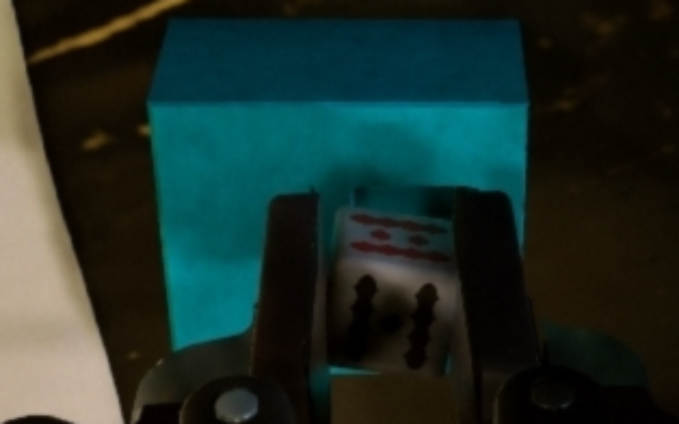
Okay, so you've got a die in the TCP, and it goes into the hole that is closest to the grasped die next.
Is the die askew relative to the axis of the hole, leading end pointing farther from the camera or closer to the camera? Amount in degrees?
6° farther
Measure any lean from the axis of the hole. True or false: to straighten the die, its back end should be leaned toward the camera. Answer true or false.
false
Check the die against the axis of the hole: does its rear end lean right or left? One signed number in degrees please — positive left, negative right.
-1
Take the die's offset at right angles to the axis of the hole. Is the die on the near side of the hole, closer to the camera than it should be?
Yes
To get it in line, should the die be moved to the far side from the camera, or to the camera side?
To the far side from the camera, 2.2 mm.
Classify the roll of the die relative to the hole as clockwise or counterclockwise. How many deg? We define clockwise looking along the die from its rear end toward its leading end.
10° clockwise
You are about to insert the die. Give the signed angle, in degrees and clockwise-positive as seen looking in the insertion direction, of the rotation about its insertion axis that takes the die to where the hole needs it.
-10°
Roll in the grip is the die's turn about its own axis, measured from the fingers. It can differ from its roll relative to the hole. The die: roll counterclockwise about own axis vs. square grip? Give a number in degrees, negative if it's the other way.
-11
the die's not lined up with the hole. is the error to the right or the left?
to the left
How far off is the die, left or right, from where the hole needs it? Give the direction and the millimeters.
3.7 mm left
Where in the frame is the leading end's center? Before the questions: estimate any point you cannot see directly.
(388, 262)
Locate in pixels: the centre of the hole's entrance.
(416, 241)
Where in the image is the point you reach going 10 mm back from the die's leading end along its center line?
(389, 300)
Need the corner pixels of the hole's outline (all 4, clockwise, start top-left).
(350, 186), (483, 186), (480, 294), (352, 294)
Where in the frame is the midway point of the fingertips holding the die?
(388, 257)
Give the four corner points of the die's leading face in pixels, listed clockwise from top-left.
(337, 200), (459, 218), (438, 322), (319, 306)
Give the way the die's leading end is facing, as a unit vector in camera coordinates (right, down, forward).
[-0.06, -0.47, 0.88]
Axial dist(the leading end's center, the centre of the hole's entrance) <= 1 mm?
No
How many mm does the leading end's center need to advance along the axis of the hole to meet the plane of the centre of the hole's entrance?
8.3 mm
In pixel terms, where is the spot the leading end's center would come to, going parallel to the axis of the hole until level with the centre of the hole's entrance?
(389, 227)
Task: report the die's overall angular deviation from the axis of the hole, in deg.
6
